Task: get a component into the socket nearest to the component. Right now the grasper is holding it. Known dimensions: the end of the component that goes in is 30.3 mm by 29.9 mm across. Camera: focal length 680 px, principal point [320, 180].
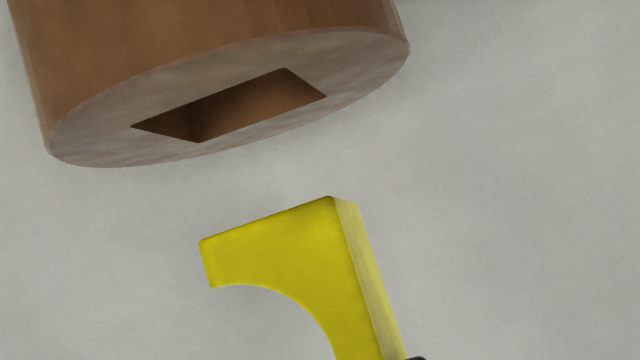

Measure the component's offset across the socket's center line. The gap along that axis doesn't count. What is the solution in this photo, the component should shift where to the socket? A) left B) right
A
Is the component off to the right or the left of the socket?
It's off to the right.
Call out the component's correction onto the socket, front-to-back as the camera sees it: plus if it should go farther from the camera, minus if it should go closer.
-11.3 mm
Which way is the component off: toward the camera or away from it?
Away from the camera, 11.3 mm.
